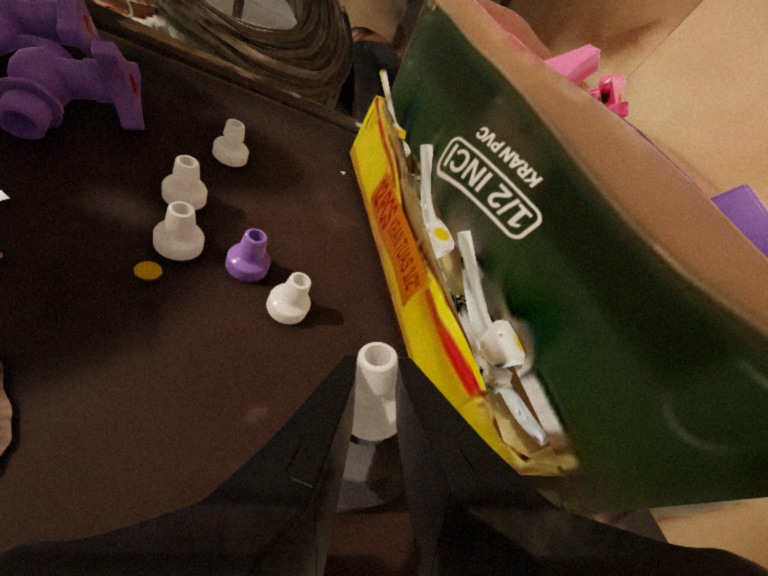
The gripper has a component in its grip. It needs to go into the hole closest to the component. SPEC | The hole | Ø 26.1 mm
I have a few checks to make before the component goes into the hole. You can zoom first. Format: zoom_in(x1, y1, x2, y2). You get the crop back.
zoom_in(250, 290, 520, 560)
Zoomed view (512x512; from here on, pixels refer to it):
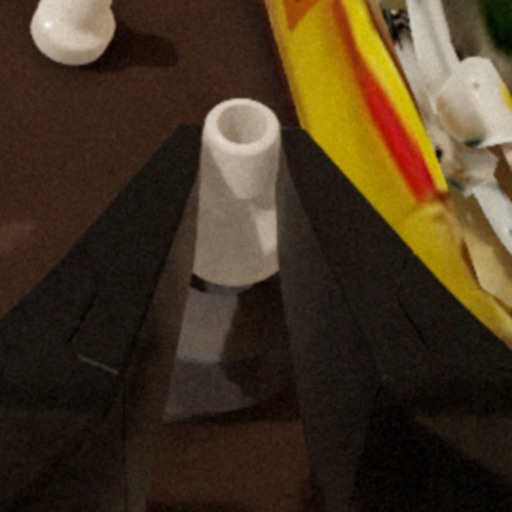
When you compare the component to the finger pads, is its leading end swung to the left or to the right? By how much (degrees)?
0 deg
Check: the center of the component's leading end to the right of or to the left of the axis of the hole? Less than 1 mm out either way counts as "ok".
Right
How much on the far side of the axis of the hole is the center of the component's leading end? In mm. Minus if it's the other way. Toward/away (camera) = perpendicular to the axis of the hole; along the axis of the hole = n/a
-9
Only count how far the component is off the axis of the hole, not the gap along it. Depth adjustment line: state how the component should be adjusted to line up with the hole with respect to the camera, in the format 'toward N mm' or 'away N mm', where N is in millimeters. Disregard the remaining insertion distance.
away 9 mm
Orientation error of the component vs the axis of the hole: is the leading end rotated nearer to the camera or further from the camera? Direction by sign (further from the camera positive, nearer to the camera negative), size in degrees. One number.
-2
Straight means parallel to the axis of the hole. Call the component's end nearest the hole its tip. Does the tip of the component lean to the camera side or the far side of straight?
It leans to the camera side, by 2°.
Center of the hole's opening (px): x=221, y=235
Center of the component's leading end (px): x=233, y=224
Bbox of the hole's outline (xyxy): [161, 183, 280, 294]
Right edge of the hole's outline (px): x=281, y=240
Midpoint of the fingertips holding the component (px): x=231, y=151
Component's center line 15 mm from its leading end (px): x=237, y=174
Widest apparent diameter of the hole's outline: 119 px
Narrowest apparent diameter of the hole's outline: 110 px
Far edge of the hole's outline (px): x=226, y=184
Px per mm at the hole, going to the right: 4.5
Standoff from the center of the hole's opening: 20 mm
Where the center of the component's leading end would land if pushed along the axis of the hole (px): x=228, y=275
